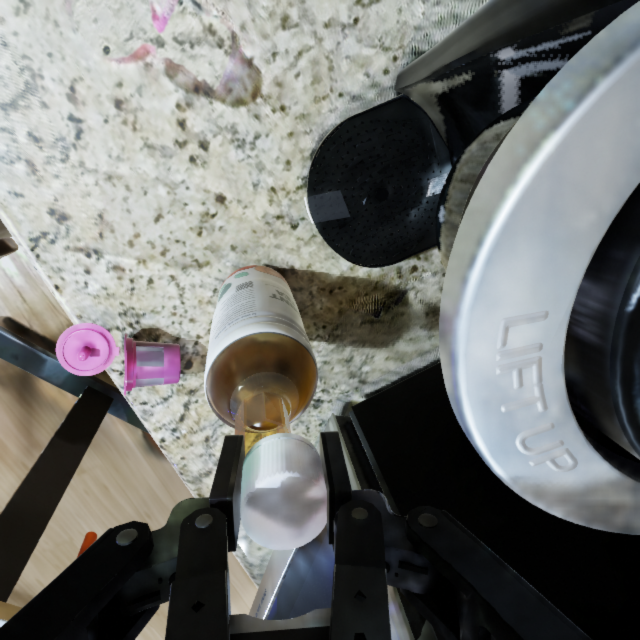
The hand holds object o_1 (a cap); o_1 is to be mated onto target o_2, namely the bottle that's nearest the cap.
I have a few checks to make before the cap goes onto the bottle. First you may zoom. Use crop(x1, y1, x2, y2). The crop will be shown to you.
crop(140, 330, 400, 590)
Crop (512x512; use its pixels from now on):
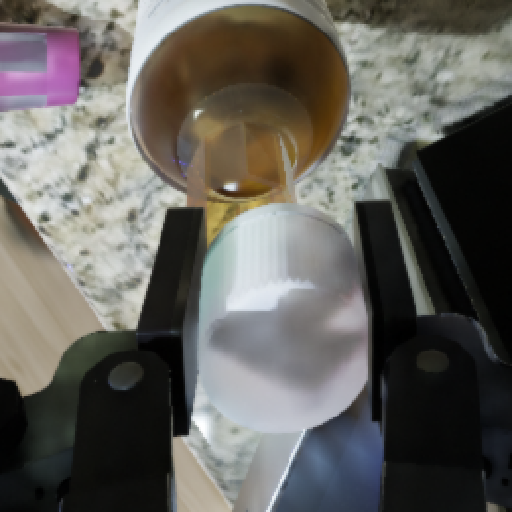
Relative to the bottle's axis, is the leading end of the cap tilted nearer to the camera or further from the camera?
further
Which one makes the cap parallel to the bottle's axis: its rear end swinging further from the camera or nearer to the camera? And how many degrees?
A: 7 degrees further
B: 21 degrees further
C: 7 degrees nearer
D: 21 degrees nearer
A
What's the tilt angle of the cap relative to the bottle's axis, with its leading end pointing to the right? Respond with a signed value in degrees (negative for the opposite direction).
1
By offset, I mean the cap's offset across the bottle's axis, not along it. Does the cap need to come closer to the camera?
No.
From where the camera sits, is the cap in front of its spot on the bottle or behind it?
in front
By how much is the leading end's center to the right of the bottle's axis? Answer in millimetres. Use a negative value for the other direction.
6
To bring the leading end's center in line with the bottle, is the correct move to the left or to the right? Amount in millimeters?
left, 6 mm
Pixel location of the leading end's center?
(279, 272)
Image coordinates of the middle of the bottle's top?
(243, 221)
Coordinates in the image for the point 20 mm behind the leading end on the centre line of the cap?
(287, 343)
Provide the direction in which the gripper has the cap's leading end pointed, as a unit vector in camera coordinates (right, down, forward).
[-0.16, -0.26, 0.95]
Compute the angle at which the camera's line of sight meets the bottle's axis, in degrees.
38 degrees
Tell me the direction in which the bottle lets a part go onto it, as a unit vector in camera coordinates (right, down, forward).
[-0.17, -0.36, 0.91]
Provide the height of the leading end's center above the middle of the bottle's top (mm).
26 mm
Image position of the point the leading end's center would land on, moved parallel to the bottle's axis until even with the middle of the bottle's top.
(269, 190)
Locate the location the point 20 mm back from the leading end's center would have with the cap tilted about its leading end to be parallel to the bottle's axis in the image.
(290, 353)
